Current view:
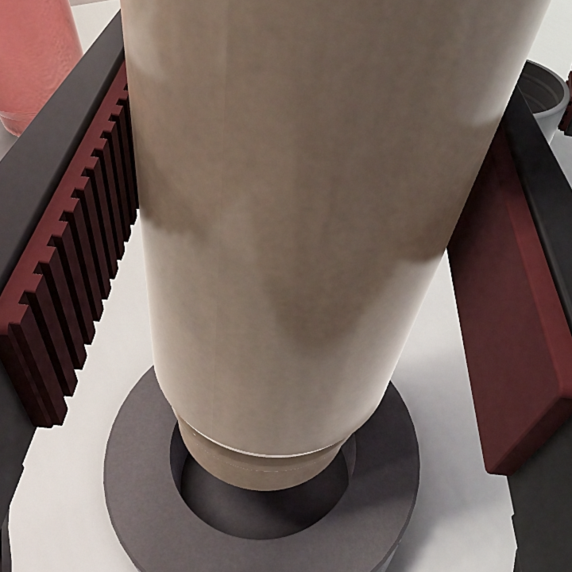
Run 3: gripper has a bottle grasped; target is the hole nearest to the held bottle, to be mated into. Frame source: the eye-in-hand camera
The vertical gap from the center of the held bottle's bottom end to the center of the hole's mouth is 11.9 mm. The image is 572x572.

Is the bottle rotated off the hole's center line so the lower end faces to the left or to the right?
left
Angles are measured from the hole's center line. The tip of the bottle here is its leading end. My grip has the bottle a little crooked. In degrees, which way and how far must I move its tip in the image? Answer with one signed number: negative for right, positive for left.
-6°
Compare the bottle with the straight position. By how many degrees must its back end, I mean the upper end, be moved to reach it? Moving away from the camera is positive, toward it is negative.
-2°
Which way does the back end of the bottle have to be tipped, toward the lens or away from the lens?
Toward the lens
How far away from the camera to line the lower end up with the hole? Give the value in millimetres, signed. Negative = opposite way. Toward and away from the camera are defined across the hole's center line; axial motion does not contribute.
-4.1
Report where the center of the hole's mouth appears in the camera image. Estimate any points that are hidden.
(263, 443)
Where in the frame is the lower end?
(263, 409)
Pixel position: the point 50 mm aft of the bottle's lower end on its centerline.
(283, 286)
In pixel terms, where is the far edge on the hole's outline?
(260, 365)
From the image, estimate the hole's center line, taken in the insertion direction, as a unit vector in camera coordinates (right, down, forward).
[-0.02, 0.67, 0.74]
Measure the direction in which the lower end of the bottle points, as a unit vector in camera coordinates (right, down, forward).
[-0.13, 0.69, 0.71]
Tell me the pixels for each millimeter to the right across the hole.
3.5
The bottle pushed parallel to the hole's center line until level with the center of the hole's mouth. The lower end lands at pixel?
(264, 429)
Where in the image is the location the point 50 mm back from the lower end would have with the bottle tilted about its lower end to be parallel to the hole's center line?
(258, 292)
